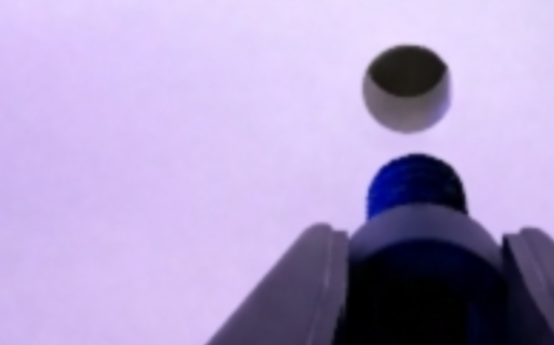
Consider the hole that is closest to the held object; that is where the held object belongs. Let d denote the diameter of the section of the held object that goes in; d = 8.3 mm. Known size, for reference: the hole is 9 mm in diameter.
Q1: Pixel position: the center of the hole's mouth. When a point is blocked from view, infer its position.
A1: [408, 89]
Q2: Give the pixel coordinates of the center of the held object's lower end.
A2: [416, 198]
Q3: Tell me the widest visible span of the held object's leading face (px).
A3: 99
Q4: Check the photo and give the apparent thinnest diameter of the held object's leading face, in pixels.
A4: 93
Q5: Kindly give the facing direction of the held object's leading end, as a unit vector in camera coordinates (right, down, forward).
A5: [0.00, -0.32, 0.95]
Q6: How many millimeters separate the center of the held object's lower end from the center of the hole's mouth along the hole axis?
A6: Can't tell exactly from nearly end-on: probably 27 to 45 mm. A look from the side would settle it.
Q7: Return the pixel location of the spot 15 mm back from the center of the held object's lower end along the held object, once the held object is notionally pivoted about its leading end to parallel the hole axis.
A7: [419, 260]
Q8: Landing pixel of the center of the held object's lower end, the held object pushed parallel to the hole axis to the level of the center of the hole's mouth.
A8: [410, 104]
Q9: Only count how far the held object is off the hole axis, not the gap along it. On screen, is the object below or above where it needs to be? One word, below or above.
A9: below
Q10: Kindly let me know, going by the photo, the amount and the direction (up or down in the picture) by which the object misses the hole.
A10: Down, 2 mm
